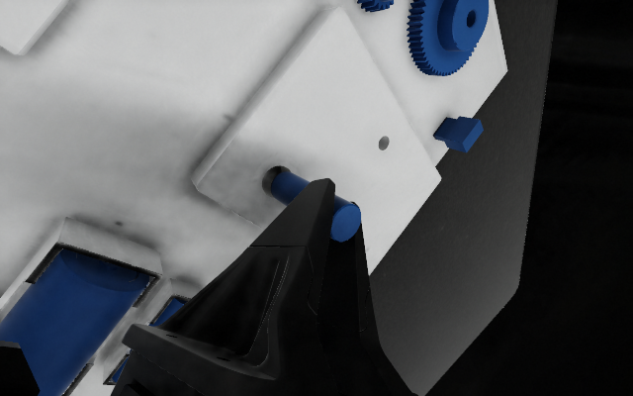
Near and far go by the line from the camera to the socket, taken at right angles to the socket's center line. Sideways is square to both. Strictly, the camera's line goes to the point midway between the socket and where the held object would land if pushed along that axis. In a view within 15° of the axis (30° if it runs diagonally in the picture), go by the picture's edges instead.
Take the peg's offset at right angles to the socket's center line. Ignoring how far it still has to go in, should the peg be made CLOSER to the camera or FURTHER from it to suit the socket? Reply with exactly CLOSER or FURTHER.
CLOSER
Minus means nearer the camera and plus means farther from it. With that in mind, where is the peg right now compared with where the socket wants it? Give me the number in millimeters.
+3 mm
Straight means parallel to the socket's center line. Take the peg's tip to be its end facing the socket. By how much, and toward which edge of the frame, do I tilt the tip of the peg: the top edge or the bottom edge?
4° toward the top edge
